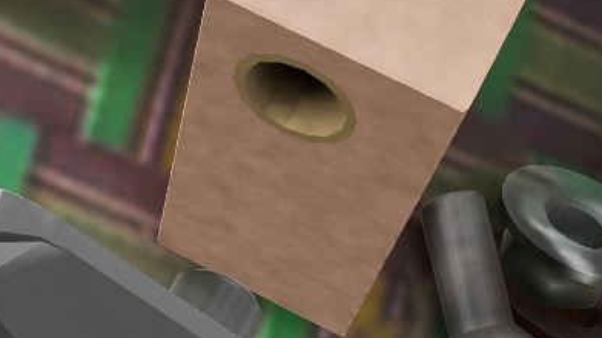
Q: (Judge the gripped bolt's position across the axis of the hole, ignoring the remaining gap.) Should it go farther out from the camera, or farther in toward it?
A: Farther out from the camera, 7 mm.
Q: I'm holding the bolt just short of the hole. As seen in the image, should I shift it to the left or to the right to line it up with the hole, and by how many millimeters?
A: To the left, 4 mm
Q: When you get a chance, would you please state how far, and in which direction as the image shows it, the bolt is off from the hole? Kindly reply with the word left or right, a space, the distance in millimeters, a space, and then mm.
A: right 4 mm
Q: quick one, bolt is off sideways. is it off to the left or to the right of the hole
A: to the right
